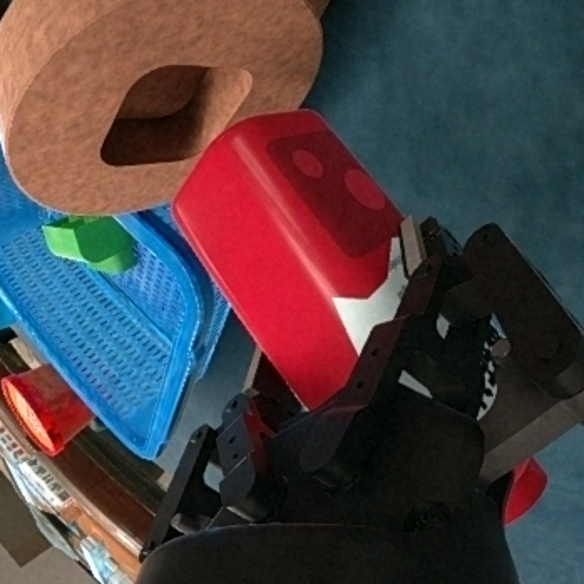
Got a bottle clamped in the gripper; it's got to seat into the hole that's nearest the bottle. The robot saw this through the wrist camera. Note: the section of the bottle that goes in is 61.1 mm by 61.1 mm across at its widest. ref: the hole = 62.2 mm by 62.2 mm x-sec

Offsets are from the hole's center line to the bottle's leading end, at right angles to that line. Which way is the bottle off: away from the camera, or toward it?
away
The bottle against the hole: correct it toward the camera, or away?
toward the camera
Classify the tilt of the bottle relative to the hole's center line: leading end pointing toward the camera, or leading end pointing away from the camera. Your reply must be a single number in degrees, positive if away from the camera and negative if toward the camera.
-3
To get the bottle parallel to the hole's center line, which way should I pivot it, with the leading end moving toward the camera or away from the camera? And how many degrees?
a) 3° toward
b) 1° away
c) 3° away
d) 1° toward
c
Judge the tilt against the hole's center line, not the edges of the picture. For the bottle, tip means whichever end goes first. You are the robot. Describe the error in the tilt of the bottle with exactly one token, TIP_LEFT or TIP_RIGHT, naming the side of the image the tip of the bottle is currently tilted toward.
TIP_LEFT
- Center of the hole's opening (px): [176, 119]
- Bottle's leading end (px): [241, 159]
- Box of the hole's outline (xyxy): [90, 62, 264, 169]
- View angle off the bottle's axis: 68°
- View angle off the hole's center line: 57°
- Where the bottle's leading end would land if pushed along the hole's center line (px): [209, 104]
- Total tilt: 6°
